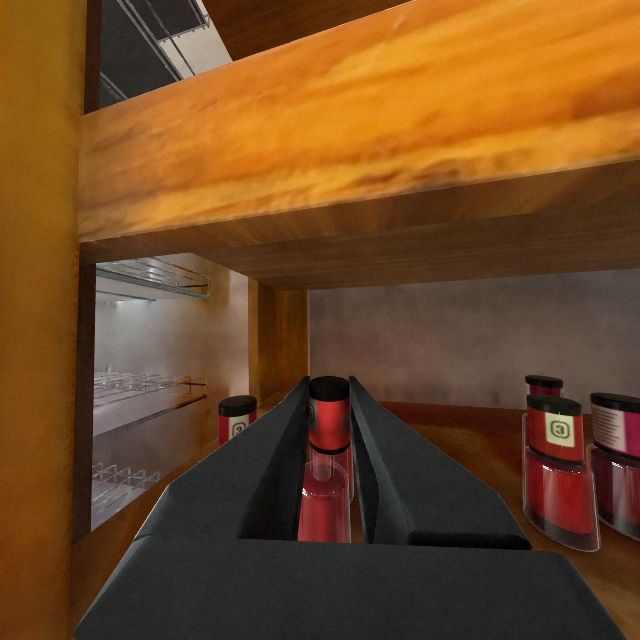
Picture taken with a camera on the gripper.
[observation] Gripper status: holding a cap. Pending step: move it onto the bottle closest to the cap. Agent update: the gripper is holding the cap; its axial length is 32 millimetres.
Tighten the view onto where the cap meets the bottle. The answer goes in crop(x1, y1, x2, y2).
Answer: crop(270, 350, 400, 480)
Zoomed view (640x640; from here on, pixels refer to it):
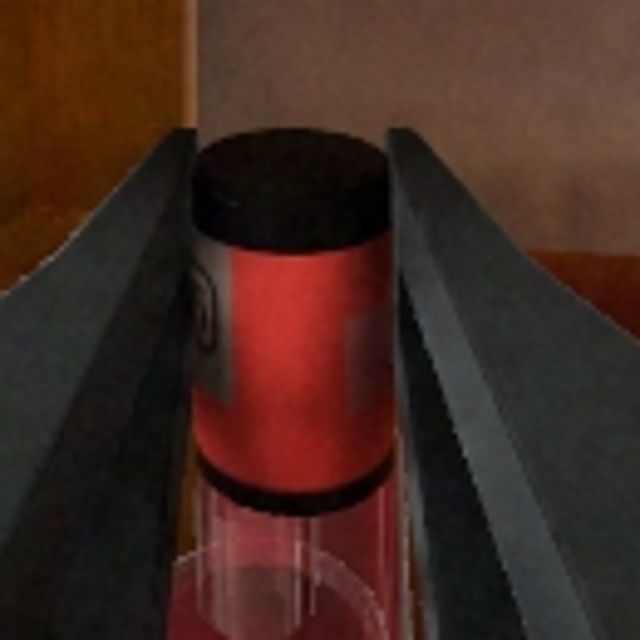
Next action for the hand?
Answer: Tilt the cap's tail end 6 deg to the far side, pivoting on its lower end. Move the cap 4 mm left. Then push it straight on.
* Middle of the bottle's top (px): (255, 488)
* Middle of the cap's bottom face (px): (294, 446)
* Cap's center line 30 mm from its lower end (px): (291, 175)
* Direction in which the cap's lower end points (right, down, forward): [0.01, 1.00, 0.06]
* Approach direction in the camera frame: [0.01, 1.00, -0.04]
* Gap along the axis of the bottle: 4 mm
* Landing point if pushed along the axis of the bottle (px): (294, 488)
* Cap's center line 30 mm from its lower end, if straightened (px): (291, 166)
